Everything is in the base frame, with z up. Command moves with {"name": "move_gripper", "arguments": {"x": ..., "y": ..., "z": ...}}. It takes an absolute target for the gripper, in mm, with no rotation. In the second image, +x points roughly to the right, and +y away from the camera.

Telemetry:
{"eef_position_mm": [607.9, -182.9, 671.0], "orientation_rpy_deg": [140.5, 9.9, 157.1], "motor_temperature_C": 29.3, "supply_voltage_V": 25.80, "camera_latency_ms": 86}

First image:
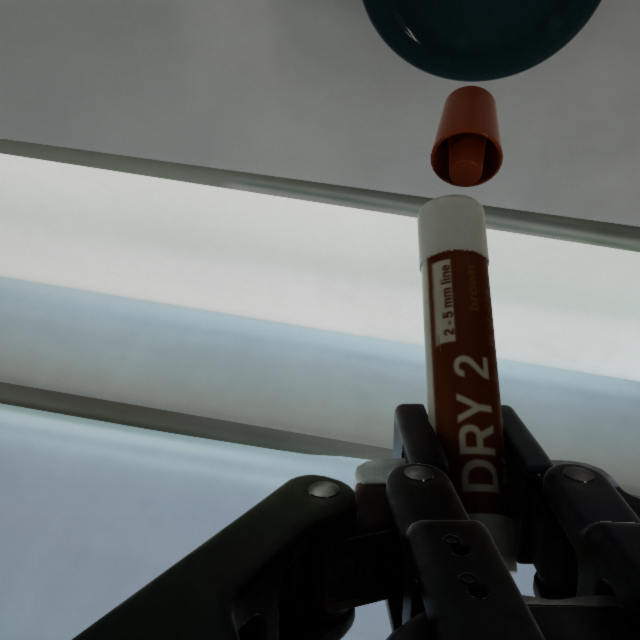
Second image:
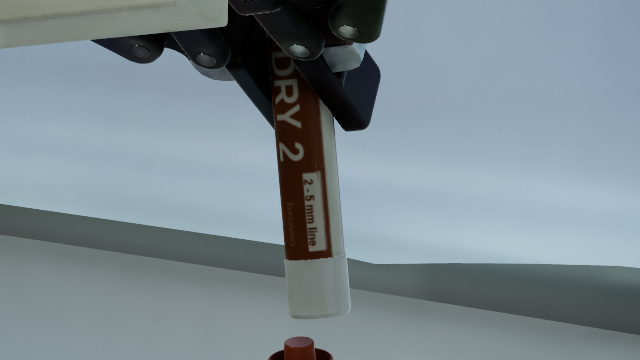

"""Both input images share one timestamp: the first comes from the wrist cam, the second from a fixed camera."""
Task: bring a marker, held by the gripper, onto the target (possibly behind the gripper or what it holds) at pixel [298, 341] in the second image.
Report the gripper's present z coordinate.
671.0 mm
